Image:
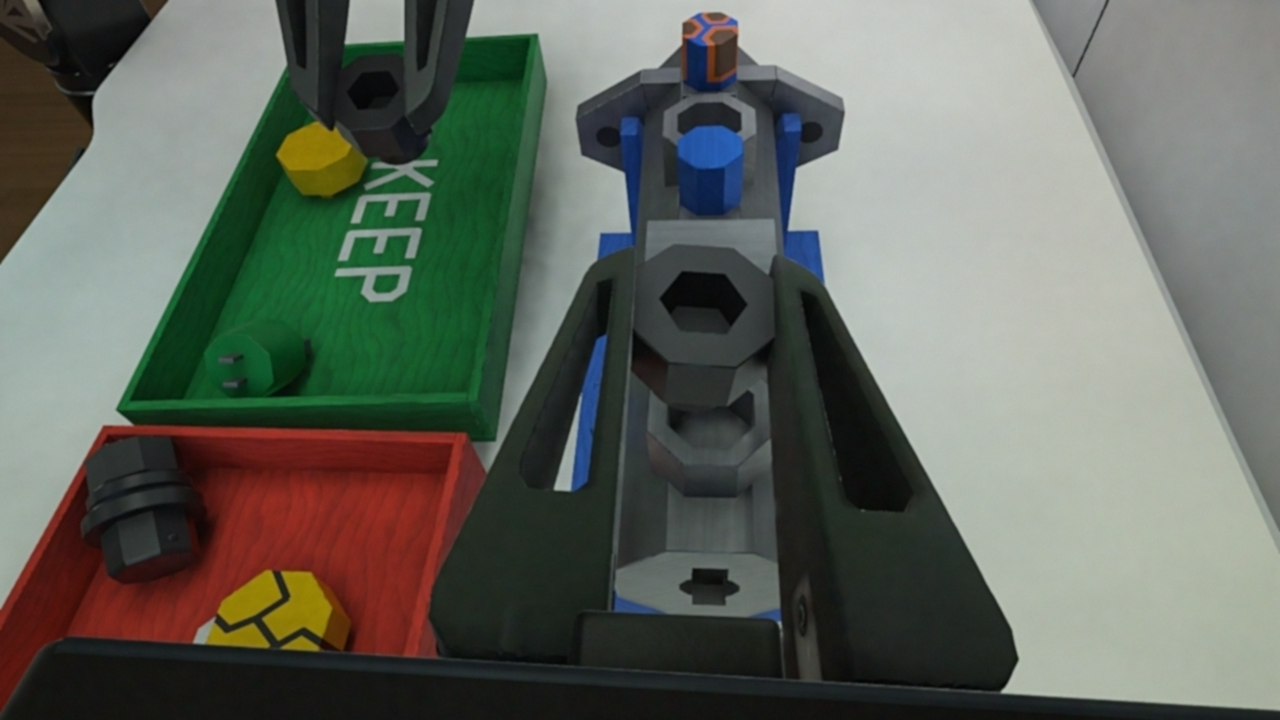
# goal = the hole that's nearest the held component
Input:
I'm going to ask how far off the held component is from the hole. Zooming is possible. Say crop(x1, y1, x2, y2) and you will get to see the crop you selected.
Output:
crop(520, 260, 830, 570)
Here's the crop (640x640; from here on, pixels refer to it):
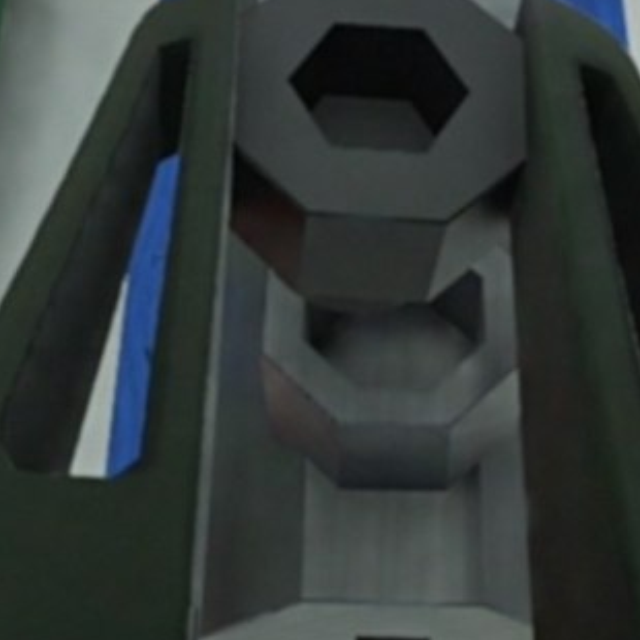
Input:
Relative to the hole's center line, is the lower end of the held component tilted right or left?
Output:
left
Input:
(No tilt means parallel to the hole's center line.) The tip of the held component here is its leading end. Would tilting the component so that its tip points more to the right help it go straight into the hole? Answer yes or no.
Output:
yes
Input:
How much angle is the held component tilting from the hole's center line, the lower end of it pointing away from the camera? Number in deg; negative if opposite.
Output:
1
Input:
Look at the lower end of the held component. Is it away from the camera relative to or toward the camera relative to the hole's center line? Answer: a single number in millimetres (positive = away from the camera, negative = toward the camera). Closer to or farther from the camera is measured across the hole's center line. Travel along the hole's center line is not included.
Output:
-3.1
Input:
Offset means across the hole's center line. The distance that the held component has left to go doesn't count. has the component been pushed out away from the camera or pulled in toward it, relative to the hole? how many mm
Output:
pulled in toward the camera, 3.1 mm
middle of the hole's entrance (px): (393, 307)
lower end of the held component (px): (352, 233)
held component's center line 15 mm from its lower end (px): (370, 132)
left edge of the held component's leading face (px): (258, 227)
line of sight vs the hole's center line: 32°
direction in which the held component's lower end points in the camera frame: [-0.04, 0.56, 0.83]
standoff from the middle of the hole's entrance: 17.6 mm
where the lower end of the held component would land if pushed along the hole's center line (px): (354, 334)
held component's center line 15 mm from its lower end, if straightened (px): (350, 129)
